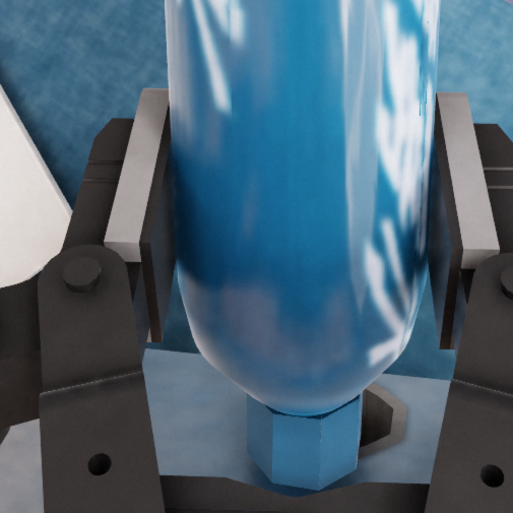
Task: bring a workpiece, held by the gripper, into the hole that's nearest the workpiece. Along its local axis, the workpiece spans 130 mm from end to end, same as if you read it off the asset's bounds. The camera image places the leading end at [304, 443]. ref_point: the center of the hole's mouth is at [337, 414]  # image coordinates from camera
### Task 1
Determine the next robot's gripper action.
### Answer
Tilt the workpiece's tail end 12° to the far side, pivoting on its leading end. Shift the workpiece 6.3 mm right and 15.4 mm to the far side. Then slide it straight in.
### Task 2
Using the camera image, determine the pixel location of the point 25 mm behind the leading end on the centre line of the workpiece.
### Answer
[304, 334]
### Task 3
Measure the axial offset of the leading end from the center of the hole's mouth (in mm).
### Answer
3.4
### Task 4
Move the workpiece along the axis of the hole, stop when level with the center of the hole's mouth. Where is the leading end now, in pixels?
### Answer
[304, 460]
